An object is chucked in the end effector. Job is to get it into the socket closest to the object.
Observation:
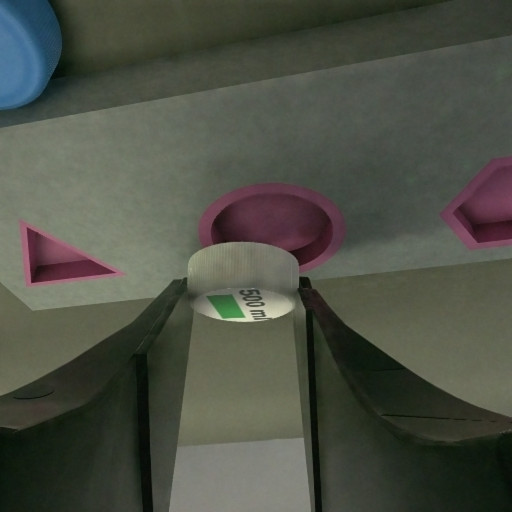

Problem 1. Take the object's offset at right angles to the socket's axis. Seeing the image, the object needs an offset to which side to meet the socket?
The right

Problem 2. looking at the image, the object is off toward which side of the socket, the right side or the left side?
the left side

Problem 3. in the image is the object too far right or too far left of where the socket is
too far left

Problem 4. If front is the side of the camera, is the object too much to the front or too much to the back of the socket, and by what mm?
Too much to the back, 2.3 mm.

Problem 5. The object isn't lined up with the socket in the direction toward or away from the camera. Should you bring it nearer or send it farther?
Nearer

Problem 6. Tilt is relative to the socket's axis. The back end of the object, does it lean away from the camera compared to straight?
Yes

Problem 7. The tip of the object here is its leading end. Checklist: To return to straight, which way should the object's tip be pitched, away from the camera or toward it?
The tip should be pitched 11° away from the camera.

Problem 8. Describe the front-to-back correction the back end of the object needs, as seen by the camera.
Leaning toward the camera
